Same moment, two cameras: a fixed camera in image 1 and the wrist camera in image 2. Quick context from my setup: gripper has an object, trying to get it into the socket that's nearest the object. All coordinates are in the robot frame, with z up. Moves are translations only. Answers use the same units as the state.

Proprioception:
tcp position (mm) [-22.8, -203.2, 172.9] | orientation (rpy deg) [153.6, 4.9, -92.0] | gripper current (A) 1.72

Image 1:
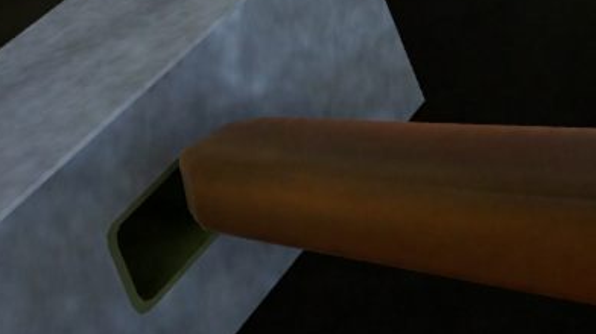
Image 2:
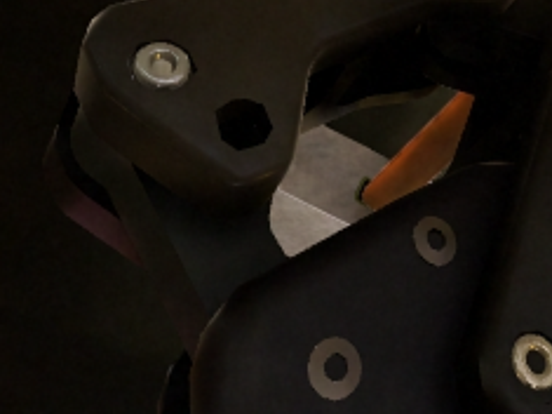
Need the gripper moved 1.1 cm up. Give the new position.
[-22.8, -203.2, 183.9]
